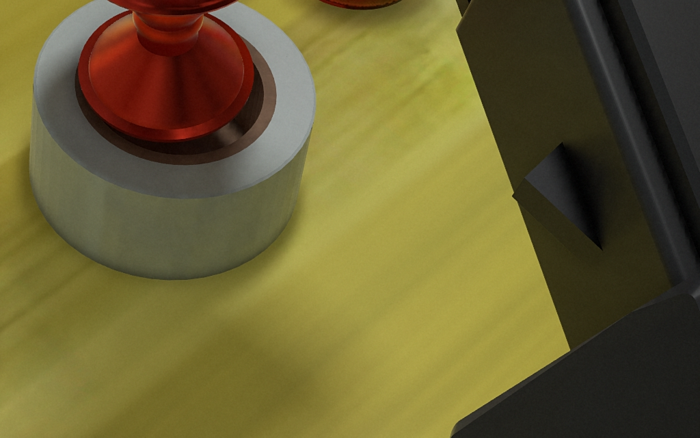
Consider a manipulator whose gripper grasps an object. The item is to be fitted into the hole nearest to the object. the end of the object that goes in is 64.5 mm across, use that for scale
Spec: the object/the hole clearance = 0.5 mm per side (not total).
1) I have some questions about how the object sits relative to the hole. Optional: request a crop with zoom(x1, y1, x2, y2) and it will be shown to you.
zoom(0, 0, 370, 370)
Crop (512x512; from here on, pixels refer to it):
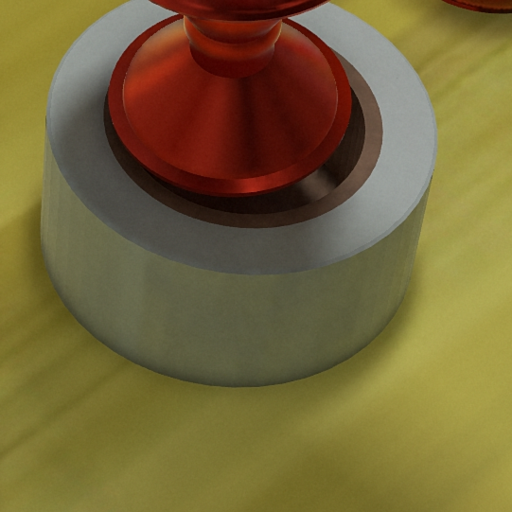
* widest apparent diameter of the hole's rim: 245 px
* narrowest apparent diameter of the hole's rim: 181 px
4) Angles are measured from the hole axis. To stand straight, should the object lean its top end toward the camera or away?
away
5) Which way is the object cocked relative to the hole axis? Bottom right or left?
right
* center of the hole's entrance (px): (244, 120)
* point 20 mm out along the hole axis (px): (250, 69)
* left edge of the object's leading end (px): (109, 90)
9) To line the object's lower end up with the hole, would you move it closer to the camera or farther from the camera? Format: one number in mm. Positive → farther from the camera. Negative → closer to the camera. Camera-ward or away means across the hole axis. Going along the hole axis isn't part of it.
-0.8
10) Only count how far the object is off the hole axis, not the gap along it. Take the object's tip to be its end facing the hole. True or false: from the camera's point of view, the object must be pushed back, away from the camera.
False
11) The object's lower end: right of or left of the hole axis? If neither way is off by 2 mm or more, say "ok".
left
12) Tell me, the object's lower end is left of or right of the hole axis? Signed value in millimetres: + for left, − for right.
4.3
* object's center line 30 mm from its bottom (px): (232, 28)
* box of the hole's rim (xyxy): [122, 31, 365, 213]
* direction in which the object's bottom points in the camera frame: [-0.09, 0.58, 0.81]
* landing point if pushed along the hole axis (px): (228, 116)
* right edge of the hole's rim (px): (365, 136)
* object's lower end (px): (230, 102)
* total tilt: 4.5°
